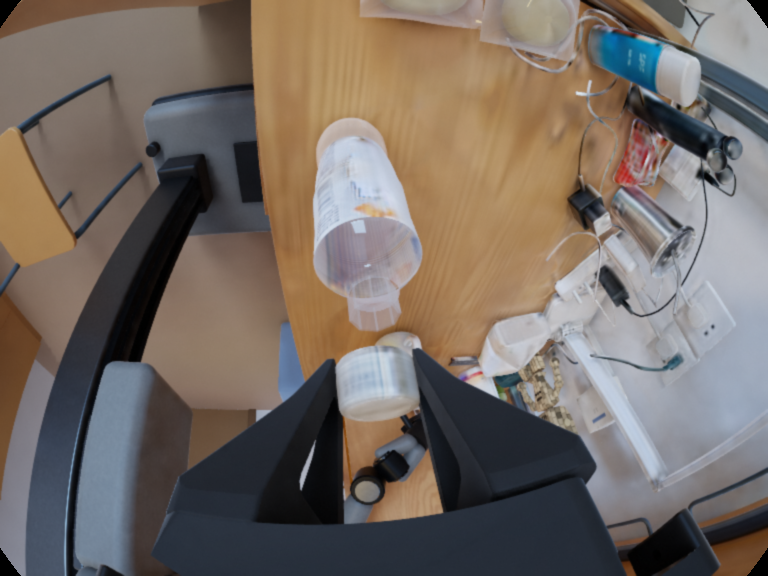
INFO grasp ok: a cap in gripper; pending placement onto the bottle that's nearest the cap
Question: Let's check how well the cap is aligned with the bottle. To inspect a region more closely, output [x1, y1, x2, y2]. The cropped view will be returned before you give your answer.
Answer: [250, 220, 490, 460]
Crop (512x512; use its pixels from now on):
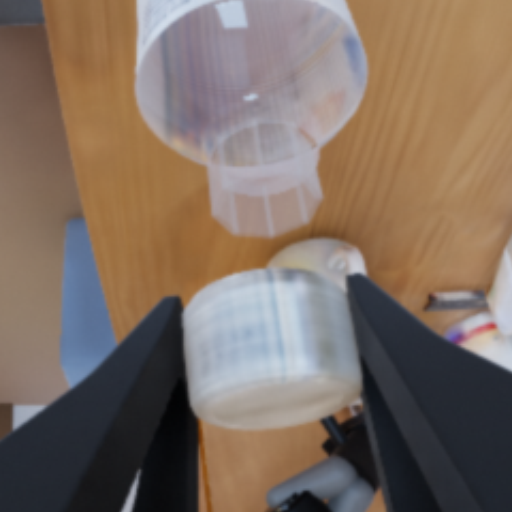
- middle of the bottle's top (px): (267, 207)
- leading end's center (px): (264, 304)
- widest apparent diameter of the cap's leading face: 153 px
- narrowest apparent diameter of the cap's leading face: 70 px
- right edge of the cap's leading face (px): (339, 292)
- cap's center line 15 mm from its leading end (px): (275, 382)
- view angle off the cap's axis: 63°
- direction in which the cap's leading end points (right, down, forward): [-0.14, -0.75, 0.64]
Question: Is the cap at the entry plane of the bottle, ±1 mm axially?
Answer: no
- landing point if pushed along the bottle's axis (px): (245, 177)
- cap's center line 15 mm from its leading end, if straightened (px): (275, 381)
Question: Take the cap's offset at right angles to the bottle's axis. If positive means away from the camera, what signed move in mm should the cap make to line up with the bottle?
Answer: +11.2 mm
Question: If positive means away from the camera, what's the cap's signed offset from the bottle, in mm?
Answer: -11.2 mm
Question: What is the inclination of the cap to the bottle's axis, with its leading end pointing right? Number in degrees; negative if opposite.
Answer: +1
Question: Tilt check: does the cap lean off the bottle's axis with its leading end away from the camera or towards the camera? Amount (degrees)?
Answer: towards, 1°
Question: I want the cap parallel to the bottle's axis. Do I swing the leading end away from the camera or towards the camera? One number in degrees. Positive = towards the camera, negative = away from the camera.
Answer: -1
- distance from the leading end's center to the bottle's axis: 11.8 mm
